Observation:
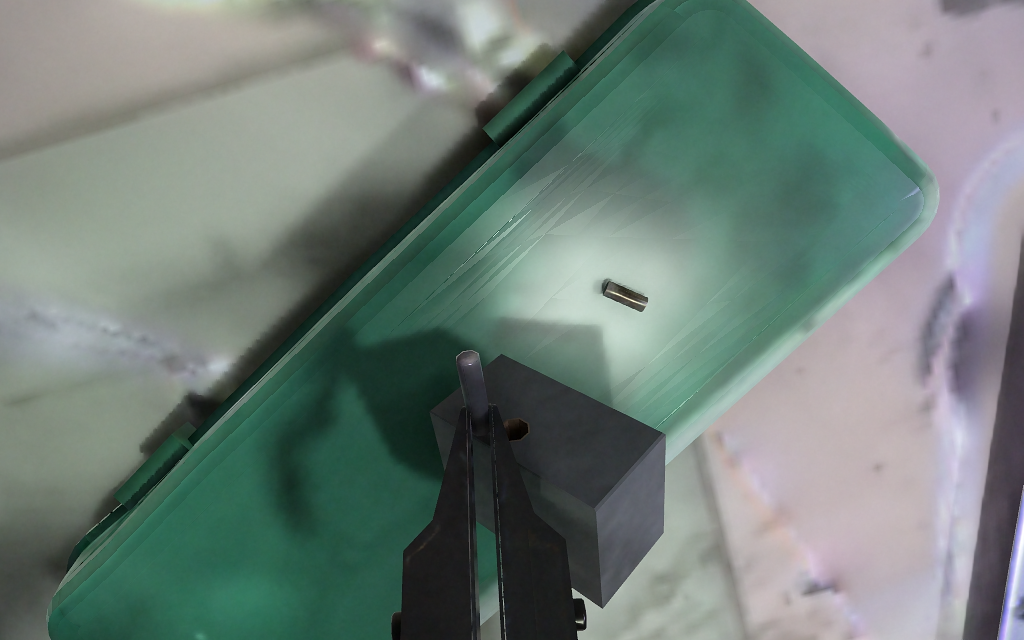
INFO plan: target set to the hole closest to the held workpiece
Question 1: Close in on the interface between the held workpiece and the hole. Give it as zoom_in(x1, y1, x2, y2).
zoom_in(400, 310, 580, 490)
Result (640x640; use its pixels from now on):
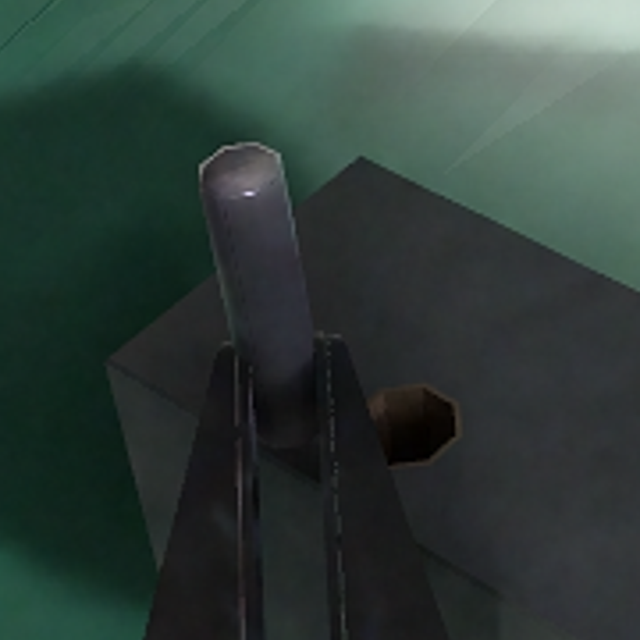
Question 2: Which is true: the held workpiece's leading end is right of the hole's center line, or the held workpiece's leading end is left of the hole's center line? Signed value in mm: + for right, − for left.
-6.7
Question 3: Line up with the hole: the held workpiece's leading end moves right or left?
Right
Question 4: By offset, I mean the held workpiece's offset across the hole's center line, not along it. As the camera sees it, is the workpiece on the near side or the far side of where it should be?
the near side
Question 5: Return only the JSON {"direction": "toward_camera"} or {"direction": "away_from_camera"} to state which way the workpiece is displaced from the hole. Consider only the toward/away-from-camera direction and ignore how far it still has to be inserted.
{"direction": "toward_camera"}
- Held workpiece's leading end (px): (290, 421)
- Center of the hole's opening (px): (404, 425)
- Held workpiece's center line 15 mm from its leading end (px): (252, 234)
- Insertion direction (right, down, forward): [0.11, 0.79, 0.60]
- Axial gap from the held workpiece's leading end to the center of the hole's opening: 4.2 mm
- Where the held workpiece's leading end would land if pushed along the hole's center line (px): (300, 471)
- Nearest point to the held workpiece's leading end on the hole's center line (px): (396, 376)
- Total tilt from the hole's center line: 0°
